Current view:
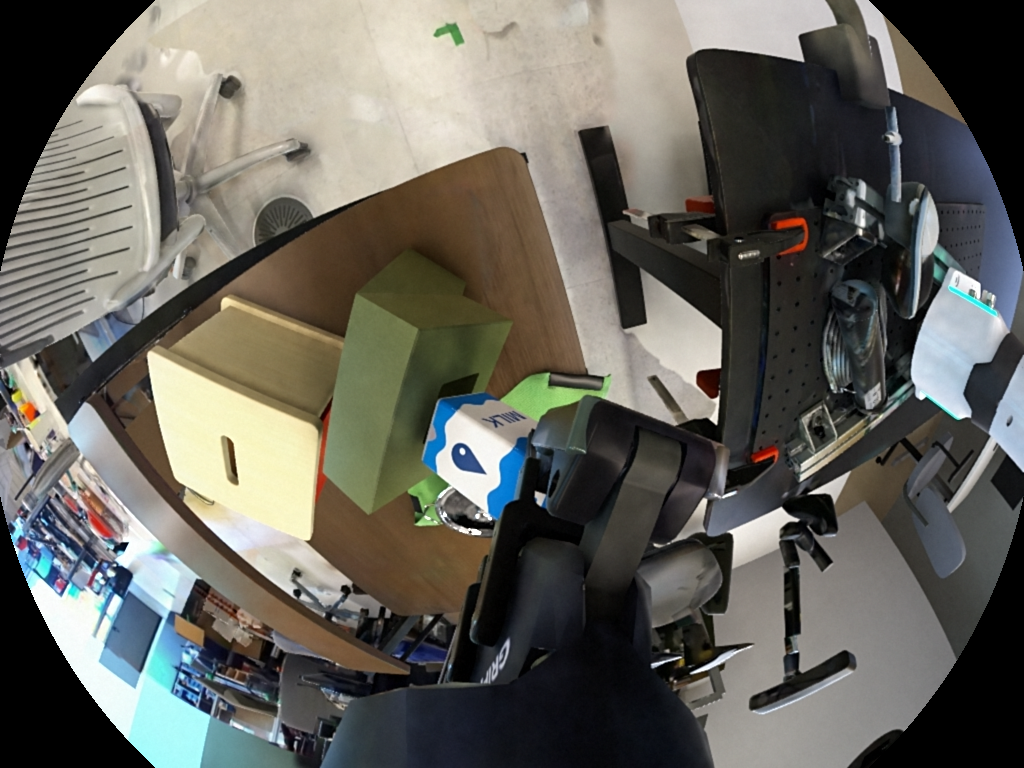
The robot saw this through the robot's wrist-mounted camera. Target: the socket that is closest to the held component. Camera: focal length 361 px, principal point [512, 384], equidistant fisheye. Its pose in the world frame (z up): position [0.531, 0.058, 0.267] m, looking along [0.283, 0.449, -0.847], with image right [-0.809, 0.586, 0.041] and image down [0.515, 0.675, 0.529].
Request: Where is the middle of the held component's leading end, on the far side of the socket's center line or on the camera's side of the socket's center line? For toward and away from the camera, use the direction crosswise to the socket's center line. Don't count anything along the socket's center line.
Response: camera's side
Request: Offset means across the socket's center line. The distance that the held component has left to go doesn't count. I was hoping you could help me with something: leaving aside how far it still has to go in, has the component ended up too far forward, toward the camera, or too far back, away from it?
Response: forward
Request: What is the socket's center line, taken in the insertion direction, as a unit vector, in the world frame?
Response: [0.51, -0.68, -0.52]
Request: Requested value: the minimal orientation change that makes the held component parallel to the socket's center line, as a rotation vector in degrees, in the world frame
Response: [-10, -2, -6]
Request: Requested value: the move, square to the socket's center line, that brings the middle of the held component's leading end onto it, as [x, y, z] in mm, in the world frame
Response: [-4.0, 5.2, -10.7]
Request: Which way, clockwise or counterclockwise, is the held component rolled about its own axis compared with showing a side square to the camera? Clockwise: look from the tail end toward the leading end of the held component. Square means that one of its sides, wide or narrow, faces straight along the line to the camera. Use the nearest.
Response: counterclockwise
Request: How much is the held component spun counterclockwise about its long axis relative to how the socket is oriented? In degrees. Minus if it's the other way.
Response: -2
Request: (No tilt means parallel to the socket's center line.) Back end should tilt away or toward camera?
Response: away
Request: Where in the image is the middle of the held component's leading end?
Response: [451, 424]
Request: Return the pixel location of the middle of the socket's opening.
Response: [451, 407]
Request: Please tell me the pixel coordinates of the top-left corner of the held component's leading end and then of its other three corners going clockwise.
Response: [434, 397], [481, 390], [464, 446], [419, 461]
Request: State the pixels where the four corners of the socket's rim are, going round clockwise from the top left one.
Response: [442, 384], [480, 371], [459, 425], [421, 445]
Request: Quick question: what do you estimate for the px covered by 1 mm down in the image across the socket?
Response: 1.7
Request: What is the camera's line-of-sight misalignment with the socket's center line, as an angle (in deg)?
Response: 67°
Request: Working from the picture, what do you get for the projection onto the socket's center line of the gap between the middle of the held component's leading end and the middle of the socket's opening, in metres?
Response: 0.0094 m
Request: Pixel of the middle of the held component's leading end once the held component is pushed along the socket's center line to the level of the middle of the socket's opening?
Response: [438, 416]
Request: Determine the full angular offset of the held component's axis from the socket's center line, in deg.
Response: 12°
